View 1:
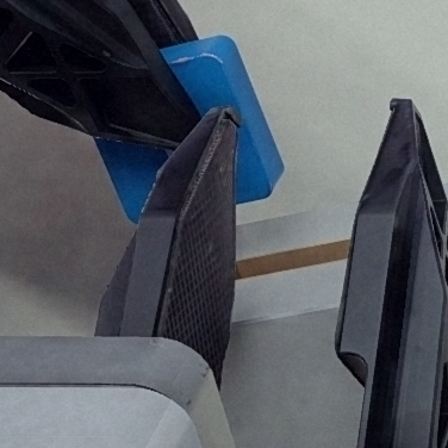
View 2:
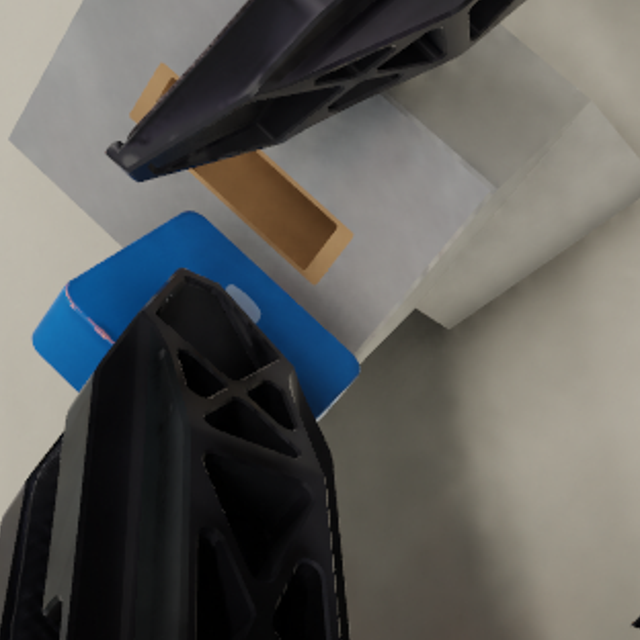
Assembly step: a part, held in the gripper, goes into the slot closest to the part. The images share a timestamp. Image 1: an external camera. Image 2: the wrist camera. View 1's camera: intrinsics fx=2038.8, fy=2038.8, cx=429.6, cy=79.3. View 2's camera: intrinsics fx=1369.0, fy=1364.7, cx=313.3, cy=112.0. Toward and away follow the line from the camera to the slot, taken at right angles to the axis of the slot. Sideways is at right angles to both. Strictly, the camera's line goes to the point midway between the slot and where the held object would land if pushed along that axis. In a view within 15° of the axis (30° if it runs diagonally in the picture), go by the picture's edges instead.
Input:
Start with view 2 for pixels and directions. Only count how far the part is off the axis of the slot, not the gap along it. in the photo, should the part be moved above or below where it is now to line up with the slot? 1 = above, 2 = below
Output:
1

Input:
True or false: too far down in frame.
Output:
True

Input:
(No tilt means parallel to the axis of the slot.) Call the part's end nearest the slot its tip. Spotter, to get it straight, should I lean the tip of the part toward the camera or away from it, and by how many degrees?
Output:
Toward the camera, 4°

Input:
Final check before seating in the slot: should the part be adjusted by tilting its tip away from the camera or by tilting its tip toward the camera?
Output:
It should be adjusted by tilting its tip 4° toward the camera.

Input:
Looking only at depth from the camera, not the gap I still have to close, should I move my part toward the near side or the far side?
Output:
Toward the far side.

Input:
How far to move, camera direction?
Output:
0.7 mm away from the camera.

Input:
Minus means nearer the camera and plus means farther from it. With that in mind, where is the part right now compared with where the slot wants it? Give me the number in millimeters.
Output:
-0.7 mm
